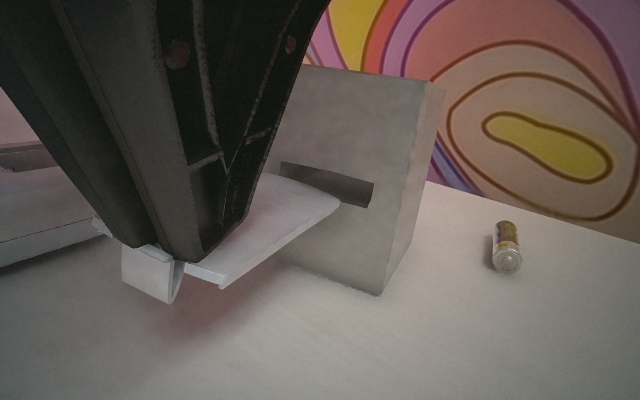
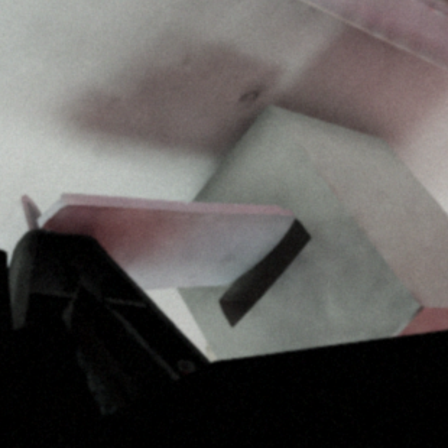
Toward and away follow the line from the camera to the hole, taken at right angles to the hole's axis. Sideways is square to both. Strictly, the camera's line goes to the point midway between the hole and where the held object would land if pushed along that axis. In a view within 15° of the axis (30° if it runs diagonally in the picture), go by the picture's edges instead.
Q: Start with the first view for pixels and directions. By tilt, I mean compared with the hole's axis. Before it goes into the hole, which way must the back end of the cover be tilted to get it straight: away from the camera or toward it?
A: The back end must be tilted 3.7° away from the camera.
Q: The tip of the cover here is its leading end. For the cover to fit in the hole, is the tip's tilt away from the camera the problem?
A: Yes
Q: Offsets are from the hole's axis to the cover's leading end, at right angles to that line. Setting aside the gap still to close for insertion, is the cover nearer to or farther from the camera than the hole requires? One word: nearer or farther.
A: farther
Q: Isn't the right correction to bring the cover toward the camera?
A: Yes
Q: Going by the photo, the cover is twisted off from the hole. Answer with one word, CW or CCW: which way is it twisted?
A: CW
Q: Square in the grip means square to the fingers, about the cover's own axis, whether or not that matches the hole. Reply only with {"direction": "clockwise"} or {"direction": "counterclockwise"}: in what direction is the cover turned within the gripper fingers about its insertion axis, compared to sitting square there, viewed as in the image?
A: {"direction": "clockwise"}
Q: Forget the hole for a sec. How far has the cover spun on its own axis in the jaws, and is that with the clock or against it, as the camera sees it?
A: 4.7 degrees with the clock
